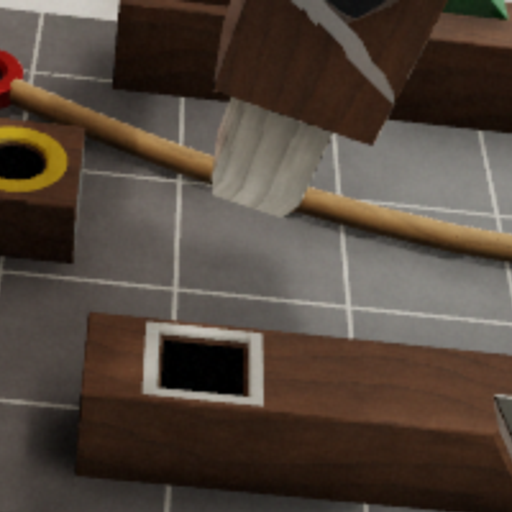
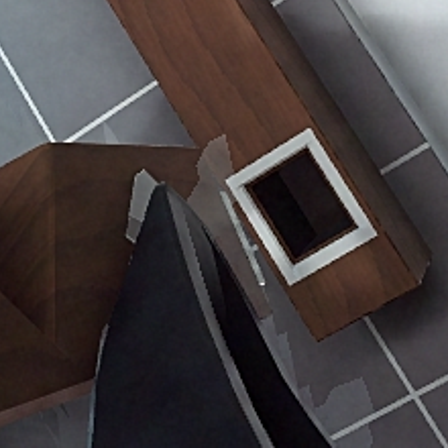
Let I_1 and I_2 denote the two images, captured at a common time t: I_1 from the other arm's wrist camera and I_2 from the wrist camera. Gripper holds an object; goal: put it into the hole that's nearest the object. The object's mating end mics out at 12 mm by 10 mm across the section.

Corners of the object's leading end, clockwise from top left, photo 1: [214, 157], [288, 182], [284, 221], [208, 196]
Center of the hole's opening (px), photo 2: [299, 206]
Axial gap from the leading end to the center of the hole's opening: 27.7 mm
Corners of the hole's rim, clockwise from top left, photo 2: [244, 186], [306, 148], [356, 227], [292, 265]
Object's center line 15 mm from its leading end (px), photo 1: [293, 85]
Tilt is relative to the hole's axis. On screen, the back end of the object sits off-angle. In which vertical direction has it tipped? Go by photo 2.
Up
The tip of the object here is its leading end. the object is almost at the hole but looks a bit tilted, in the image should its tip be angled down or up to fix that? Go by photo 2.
its tip should be angled up.
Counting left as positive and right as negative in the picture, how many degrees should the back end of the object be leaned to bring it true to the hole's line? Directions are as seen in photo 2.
-5°
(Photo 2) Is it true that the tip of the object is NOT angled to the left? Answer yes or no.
yes
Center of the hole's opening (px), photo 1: [203, 362]
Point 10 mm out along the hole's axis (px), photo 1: [213, 310]
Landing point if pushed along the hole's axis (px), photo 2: [274, 206]
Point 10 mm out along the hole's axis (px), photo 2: [283, 221]
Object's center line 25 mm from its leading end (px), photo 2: [135, 266]
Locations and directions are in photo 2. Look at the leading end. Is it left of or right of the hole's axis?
Left
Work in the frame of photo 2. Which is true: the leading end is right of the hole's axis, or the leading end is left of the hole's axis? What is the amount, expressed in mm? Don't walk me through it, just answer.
3.8 mm left
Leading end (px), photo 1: [249, 189]
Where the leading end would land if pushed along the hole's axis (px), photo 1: [216, 349]
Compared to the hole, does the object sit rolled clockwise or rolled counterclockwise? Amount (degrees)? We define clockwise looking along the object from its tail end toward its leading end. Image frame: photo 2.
5° clockwise
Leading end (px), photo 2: [221, 251]
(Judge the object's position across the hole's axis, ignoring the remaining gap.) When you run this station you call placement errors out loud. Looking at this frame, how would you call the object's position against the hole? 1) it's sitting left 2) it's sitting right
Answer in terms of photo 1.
2
